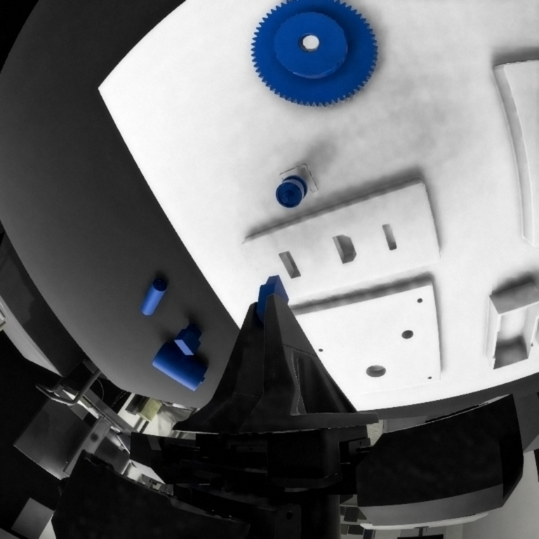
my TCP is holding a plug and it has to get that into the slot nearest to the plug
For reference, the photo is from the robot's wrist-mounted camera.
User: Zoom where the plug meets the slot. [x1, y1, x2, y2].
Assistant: [240, 230, 340, 330]
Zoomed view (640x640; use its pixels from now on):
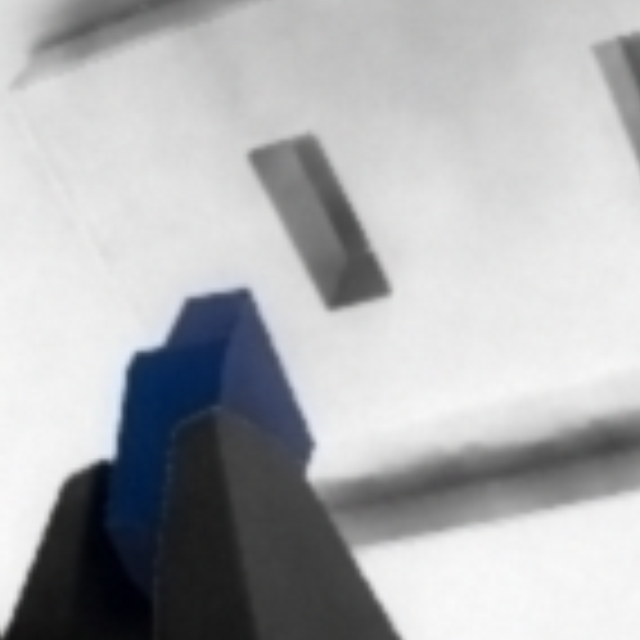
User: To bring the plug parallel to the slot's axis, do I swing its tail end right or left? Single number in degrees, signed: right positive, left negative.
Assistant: -1
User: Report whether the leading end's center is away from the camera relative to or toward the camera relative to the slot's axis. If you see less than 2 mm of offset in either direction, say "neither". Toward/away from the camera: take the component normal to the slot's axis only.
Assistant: Away
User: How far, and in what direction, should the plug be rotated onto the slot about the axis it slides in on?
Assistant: 6 degrees counterclockwise
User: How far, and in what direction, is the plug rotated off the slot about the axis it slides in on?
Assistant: 6 degrees clockwise
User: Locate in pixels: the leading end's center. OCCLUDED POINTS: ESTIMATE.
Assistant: (251, 373)
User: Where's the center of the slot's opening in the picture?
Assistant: (320, 224)
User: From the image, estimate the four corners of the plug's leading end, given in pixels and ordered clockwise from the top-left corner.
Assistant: (184, 298), (249, 287), (315, 445), (253, 453)
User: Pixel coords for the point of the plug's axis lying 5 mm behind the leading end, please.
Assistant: (238, 406)
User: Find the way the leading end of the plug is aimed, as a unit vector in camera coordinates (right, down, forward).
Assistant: [0.26, -0.54, 0.80]
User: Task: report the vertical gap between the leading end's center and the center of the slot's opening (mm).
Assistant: 19.1
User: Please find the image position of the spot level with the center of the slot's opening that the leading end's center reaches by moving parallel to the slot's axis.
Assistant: (300, 262)
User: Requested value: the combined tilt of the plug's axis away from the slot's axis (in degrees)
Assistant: 1
